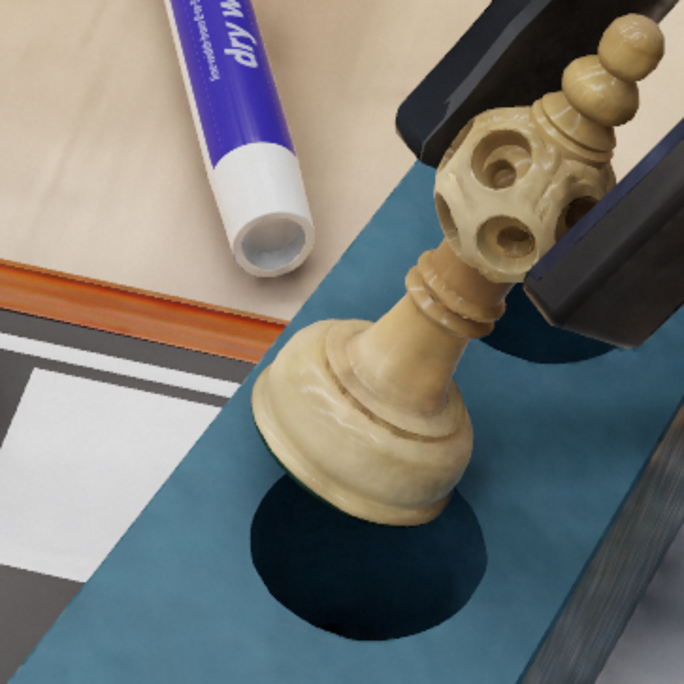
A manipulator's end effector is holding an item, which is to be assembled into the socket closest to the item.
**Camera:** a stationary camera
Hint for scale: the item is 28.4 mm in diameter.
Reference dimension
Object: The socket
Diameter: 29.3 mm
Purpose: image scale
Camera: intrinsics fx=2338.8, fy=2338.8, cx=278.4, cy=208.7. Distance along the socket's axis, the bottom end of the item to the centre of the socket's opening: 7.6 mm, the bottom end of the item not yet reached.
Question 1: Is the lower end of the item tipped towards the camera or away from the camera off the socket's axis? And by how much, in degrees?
towards, 14°
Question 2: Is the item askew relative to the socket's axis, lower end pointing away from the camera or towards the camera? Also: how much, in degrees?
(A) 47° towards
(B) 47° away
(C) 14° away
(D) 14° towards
D
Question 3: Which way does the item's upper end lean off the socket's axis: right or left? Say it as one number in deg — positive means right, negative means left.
23
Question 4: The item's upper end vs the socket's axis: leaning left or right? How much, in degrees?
right, 23°
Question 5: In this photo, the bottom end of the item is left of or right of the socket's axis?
left
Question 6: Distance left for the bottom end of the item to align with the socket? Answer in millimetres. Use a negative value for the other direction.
-4.2
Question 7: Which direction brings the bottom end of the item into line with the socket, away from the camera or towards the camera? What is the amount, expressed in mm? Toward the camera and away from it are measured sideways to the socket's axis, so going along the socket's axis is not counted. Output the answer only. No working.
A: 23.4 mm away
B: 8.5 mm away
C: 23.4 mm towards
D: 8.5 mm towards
D
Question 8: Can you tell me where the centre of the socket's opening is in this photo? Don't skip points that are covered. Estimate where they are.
[368, 543]
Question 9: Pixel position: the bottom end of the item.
[348, 447]
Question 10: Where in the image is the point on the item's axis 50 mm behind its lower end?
[563, 148]
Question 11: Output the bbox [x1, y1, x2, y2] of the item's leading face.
[247, 366, 445, 531]
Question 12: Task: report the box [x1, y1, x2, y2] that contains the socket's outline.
[250, 453, 486, 641]
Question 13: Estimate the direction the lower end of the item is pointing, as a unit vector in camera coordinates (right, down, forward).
[-0.48, 0.74, 0.48]
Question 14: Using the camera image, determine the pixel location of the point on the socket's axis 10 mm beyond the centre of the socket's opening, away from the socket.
[376, 492]
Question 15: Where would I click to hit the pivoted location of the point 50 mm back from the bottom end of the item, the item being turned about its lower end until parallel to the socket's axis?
[388, 151]
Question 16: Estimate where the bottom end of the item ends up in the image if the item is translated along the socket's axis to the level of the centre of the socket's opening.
[342, 486]
